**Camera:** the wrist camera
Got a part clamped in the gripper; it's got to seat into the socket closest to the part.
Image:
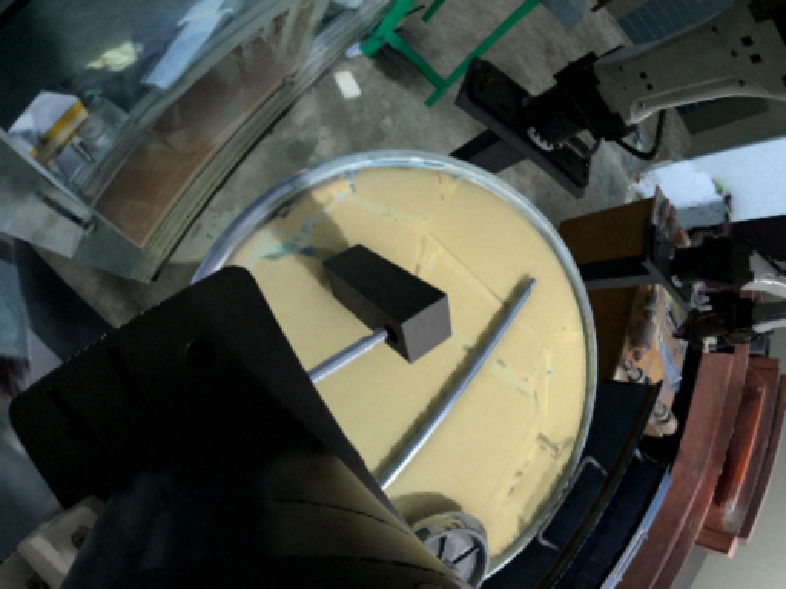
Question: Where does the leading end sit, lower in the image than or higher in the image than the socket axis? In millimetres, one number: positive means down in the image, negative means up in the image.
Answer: -2

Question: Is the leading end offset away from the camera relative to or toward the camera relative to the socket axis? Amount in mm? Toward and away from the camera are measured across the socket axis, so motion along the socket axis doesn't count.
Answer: Unclear from this view: probably between 8 mm toward and 3 mm away. A closer look or another angle would help.

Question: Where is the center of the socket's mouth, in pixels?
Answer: [390, 333]

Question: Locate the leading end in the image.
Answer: [384, 331]

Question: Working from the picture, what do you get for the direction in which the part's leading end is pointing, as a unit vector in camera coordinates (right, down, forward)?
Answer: [0.79, -0.47, 0.39]

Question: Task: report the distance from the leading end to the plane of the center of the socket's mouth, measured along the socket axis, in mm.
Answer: 3

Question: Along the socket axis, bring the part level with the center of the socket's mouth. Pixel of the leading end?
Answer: [389, 328]

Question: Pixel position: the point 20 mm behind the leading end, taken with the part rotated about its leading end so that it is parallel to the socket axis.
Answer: [351, 352]

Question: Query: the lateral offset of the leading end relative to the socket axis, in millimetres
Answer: 3
